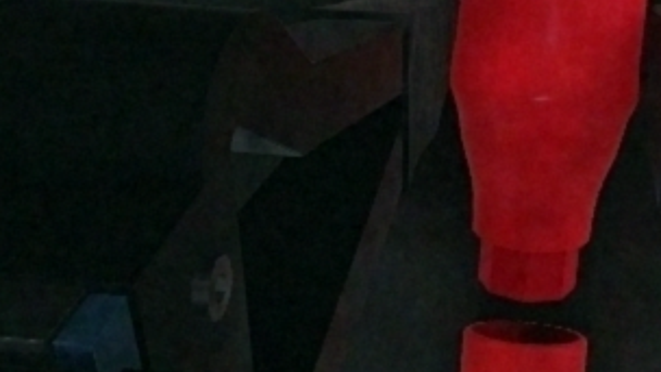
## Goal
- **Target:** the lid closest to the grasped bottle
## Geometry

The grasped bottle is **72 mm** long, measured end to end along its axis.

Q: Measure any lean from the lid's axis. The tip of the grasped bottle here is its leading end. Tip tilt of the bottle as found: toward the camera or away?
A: As found, the tip is tilted 15° away from the camera.
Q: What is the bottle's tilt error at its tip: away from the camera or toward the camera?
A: The tip is off by 15° away from the camera.
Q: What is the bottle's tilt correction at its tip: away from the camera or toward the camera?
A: The tip needs 15° toward the camera.
